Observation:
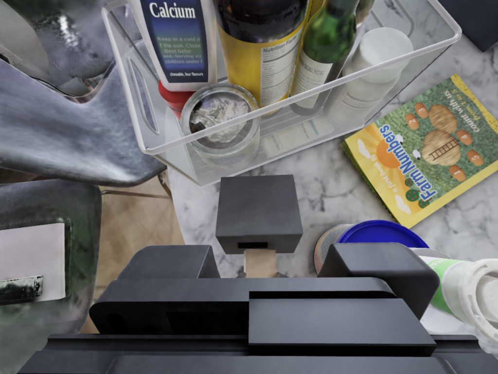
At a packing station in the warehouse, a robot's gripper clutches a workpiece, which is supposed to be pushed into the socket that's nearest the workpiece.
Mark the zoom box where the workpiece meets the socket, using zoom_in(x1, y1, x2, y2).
zoom_in(220, 200, 320, 300)
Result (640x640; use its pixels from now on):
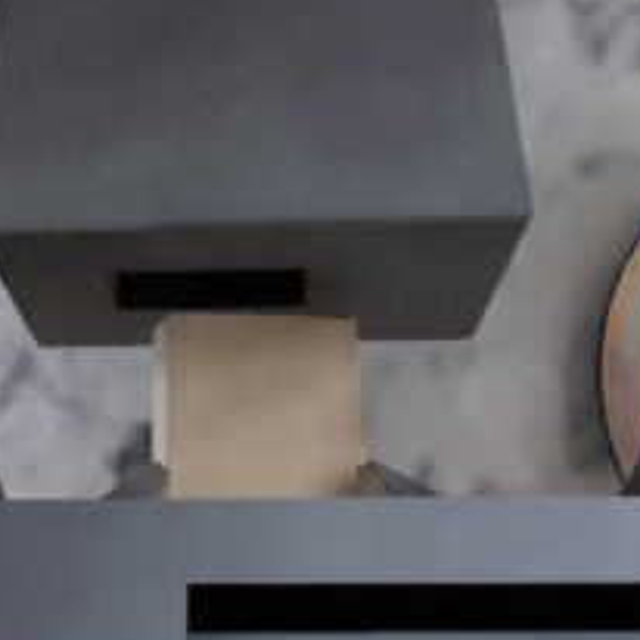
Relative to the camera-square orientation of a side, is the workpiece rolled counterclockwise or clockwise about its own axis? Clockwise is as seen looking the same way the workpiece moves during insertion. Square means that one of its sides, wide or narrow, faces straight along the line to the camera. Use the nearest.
clockwise
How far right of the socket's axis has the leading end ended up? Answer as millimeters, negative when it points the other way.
5.8
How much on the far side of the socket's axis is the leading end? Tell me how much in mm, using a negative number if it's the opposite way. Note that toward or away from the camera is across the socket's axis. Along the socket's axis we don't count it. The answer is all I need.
0.4
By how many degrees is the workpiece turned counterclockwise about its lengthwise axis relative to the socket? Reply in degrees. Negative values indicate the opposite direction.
-12
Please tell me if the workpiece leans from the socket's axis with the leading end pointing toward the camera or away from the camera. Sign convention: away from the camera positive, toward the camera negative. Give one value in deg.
-8
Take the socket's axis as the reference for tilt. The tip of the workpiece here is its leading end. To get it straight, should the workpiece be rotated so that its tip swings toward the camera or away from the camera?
Away from the camera
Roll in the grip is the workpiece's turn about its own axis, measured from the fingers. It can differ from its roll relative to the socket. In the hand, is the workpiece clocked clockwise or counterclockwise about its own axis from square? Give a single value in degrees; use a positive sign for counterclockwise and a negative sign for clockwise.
-10
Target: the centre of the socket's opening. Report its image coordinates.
(207, 290)
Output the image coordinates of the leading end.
(252, 322)
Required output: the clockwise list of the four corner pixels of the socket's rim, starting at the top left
(102, 273), (308, 268), (305, 306), (115, 310)
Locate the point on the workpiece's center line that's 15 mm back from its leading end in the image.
(255, 446)
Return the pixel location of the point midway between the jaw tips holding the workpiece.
(254, 492)
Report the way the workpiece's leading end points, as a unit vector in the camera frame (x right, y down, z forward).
[-0.01, -0.90, 0.44]
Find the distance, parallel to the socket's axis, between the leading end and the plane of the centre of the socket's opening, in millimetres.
4.2 mm
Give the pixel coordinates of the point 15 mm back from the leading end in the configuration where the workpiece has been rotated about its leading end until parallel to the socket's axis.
(256, 444)
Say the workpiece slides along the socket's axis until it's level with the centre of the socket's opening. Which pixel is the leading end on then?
(251, 290)
